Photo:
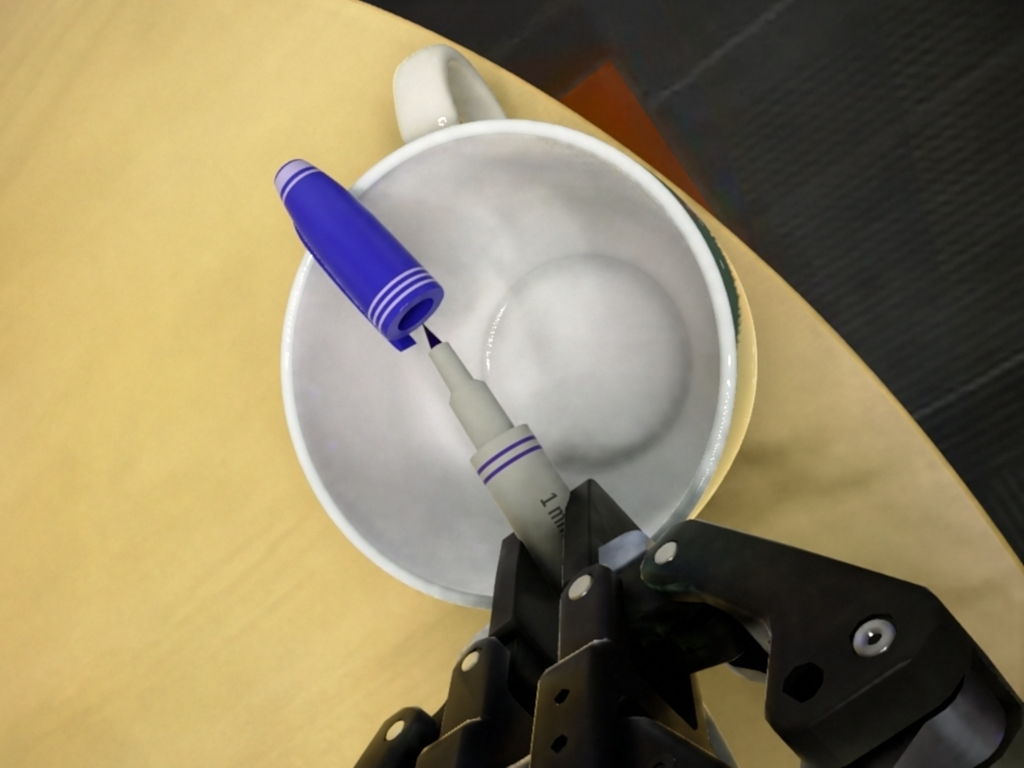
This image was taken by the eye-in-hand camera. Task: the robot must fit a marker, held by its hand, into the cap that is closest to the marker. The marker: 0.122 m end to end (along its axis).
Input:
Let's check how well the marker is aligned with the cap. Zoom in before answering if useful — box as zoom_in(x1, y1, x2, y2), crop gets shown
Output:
zoom_in(380, 260, 530, 410)
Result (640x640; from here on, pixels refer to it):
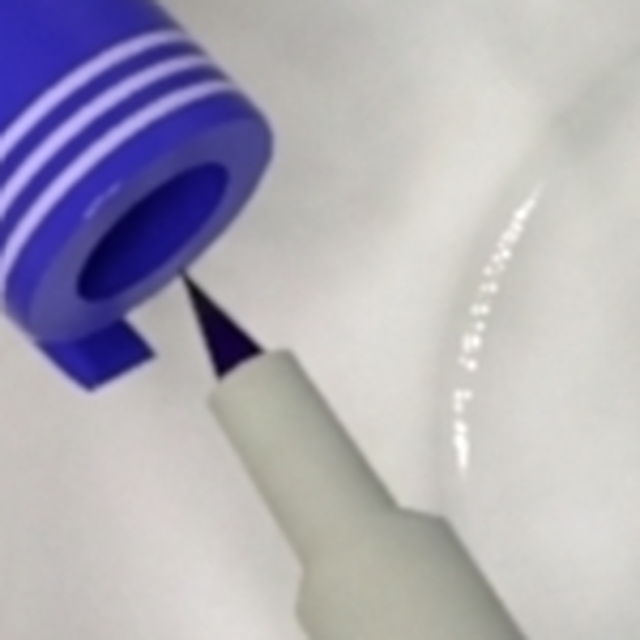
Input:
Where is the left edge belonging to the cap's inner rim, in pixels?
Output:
[78, 298]
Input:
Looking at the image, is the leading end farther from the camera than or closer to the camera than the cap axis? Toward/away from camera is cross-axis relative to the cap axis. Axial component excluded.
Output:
farther
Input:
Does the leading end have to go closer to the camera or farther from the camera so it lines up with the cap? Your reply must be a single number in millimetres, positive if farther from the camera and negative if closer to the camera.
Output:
-1.5
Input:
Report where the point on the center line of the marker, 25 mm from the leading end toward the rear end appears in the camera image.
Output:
[410, 629]
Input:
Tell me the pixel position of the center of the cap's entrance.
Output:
[152, 232]
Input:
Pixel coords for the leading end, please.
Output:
[176, 263]
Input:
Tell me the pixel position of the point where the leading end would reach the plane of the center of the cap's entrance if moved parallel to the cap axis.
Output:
[156, 241]
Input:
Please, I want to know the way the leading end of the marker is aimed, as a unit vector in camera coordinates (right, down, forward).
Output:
[-0.54, -0.81, 0.22]
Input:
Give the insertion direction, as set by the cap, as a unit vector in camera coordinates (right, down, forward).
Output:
[-0.66, -0.72, 0.21]
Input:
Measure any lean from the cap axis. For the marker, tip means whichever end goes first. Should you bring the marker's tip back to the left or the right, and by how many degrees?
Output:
The left, 9°
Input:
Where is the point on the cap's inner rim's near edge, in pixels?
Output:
[130, 206]
